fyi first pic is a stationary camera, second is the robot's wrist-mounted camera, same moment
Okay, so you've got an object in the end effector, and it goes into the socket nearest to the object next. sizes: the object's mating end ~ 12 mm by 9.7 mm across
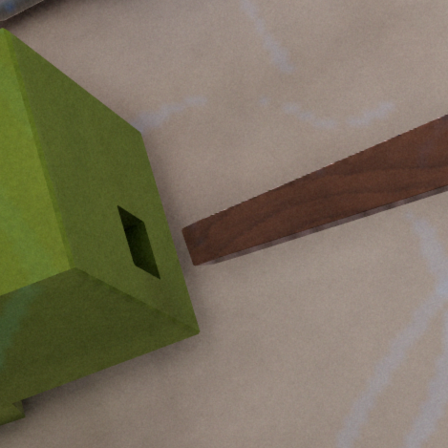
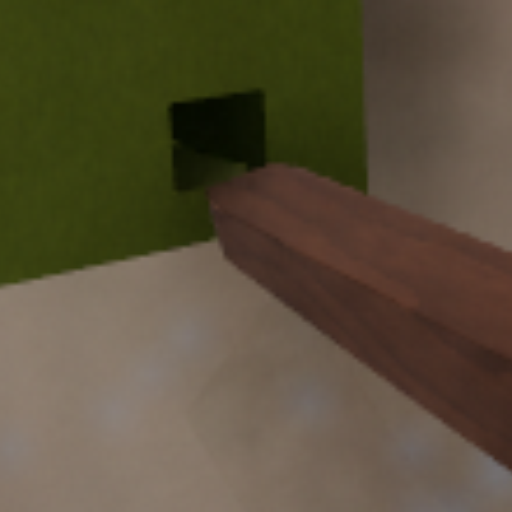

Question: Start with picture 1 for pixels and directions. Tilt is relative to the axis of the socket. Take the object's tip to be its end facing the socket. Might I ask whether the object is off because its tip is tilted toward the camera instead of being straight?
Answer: No
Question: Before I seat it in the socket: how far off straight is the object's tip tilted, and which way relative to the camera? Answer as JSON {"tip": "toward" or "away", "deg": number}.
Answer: {"tip": "away", "deg": 6}
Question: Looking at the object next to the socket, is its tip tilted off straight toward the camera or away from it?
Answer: Its tip is tilted off away from the camera.
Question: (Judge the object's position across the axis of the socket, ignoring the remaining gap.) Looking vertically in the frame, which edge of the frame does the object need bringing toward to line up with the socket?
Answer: The top edge
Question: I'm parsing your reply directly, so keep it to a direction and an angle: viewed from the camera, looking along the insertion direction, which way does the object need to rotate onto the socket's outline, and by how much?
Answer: clockwise 12°
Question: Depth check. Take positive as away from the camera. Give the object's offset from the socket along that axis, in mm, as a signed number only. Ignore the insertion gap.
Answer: -4.3
